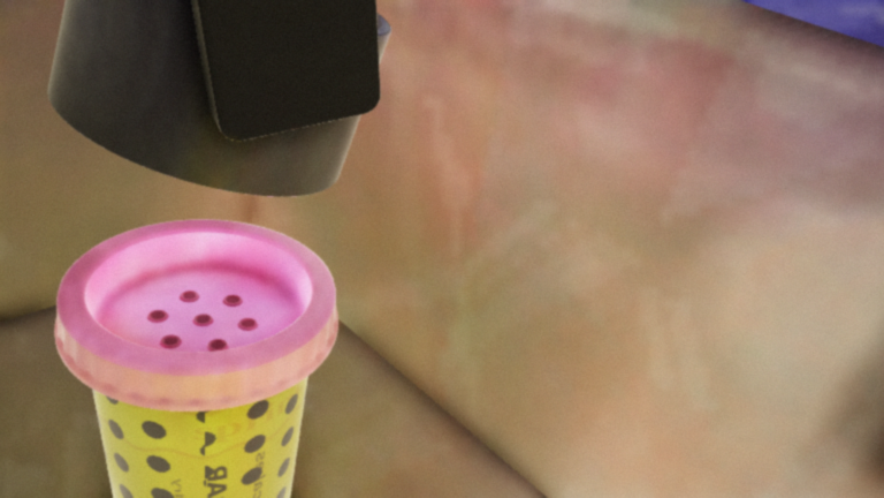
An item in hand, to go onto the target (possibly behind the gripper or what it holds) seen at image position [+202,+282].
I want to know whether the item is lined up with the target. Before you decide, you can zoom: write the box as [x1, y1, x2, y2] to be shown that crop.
[0, 0, 480, 480]
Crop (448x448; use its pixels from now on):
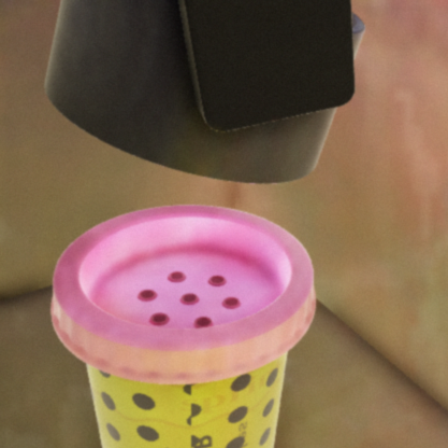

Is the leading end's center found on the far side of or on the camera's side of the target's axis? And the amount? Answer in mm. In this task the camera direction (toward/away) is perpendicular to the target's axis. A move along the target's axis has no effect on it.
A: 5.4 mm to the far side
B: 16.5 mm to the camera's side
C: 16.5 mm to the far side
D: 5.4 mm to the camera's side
D

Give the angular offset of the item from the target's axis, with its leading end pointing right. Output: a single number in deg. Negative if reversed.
-15

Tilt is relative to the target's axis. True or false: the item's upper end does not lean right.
false

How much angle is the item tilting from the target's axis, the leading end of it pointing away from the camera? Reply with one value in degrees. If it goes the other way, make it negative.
-3

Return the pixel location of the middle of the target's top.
(189, 263)

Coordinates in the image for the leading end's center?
(189, 121)

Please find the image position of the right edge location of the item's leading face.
(314, 155)

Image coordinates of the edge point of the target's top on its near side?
(189, 343)

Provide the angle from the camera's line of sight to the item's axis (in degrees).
70

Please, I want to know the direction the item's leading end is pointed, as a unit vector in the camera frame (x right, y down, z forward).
[-0.37, 0.85, 0.37]

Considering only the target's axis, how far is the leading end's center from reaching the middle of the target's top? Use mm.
33.0 mm

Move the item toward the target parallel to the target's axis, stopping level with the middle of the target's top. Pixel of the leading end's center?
(191, 278)

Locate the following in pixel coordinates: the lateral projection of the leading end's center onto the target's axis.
(187, 109)
